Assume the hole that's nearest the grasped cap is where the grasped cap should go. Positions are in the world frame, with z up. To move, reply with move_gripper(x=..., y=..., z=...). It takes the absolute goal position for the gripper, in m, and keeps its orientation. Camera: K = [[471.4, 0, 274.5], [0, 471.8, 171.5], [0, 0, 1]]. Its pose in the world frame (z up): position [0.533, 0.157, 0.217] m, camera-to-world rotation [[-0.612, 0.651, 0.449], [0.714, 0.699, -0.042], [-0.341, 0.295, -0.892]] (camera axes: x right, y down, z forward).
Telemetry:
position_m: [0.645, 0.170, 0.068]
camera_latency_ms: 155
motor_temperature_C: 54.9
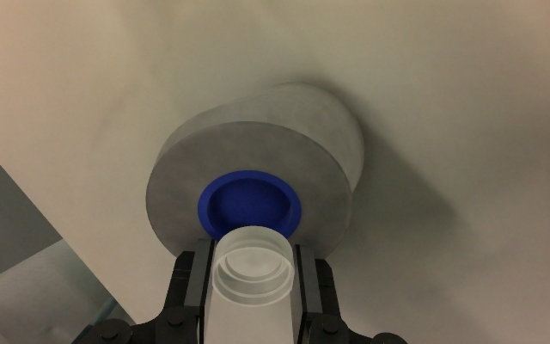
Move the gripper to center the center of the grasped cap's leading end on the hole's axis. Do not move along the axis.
move_gripper(x=0.630, y=0.158, z=0.074)
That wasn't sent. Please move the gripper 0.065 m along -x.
move_gripper(x=0.580, y=0.170, z=0.068)
